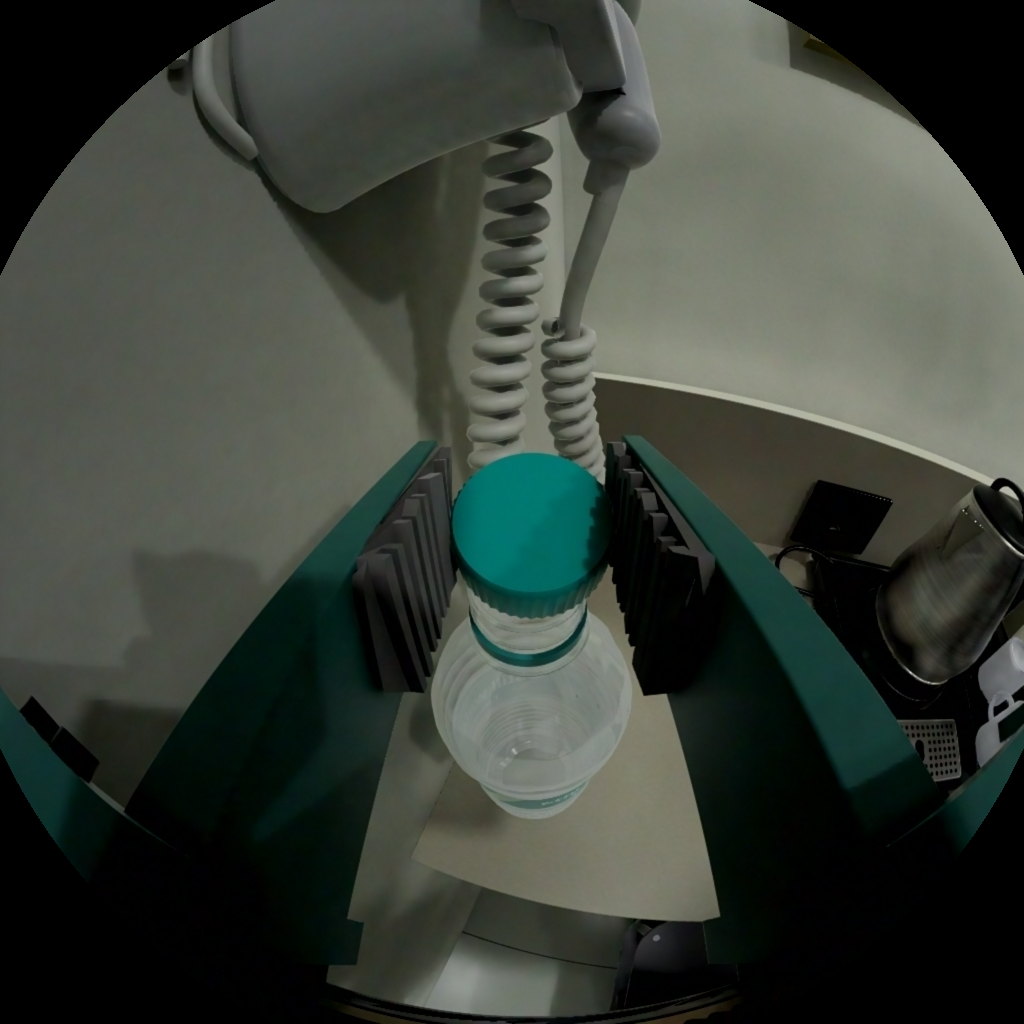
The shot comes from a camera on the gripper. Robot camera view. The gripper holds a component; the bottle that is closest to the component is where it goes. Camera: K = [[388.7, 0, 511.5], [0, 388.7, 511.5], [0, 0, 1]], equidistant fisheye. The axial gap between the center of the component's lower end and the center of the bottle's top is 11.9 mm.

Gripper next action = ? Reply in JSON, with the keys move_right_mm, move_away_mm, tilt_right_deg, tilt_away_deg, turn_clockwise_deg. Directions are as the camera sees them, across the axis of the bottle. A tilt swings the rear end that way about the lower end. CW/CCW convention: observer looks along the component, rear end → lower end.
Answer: {"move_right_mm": -1.6, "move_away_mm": 0.4, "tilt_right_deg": 0, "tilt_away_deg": 17, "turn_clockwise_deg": 0}
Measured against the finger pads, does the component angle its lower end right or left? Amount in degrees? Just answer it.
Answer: 0°
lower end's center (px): (532, 544)
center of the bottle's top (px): (526, 579)
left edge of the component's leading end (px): (456, 547)
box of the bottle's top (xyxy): [466, 536, 587, 631]
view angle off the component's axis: 26°
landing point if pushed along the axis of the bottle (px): (533, 580)
